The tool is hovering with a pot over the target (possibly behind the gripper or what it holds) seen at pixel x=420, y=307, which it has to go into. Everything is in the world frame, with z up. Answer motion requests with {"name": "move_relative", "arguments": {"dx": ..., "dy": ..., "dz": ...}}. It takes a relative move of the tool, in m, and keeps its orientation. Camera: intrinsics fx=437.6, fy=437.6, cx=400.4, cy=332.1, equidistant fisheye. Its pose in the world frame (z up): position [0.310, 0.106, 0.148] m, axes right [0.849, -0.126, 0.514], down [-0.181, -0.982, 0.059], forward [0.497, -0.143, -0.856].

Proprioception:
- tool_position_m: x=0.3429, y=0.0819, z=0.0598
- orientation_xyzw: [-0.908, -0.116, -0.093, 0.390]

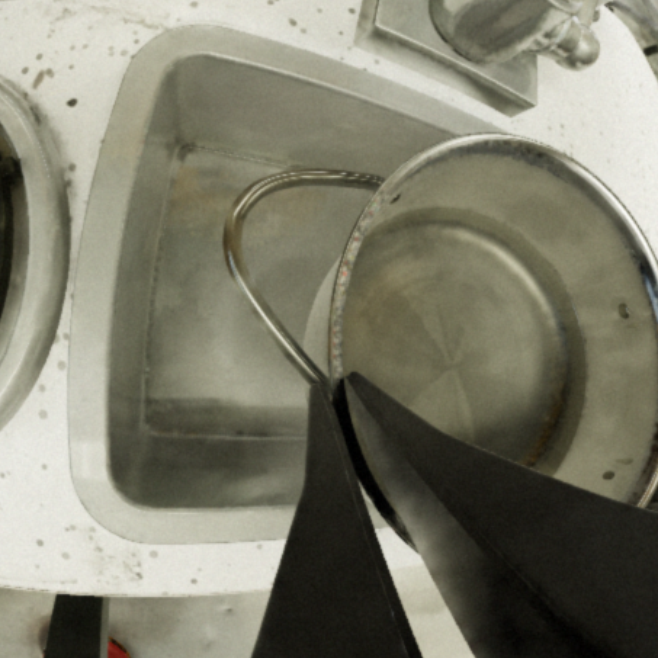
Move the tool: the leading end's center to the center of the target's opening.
{"name": "move_relative", "arguments": {"dx": -0.0020, "dy": 0.0238, "dz": -0.0131}}
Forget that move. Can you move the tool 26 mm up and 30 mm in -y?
{"name": "move_relative", "arguments": {"dx": 0.0000, "dy": -0.0300, "dz": 0.0260}}
